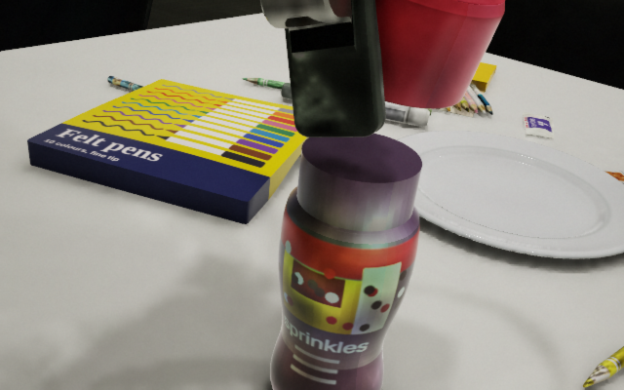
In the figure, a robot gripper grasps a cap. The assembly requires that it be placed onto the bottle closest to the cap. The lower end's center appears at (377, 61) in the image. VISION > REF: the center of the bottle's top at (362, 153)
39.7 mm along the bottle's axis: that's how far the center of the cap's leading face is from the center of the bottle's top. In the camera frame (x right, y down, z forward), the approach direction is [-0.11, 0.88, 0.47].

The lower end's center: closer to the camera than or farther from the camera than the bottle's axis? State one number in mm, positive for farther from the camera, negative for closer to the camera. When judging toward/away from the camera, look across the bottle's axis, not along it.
-26.8

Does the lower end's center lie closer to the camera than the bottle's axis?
yes

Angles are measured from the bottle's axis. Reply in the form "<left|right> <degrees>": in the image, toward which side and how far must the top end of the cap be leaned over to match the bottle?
left 11

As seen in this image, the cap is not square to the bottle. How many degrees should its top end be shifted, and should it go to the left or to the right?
11 degrees, to the left

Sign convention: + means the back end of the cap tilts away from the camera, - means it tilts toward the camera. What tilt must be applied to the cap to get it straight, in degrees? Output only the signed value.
+5

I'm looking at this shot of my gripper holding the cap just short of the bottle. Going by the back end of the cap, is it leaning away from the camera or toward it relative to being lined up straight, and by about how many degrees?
Toward the camera, 5°

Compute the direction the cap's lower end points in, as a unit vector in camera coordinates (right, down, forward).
[-0.29, 0.79, 0.54]

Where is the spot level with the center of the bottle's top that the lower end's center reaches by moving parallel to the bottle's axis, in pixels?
(356, 188)
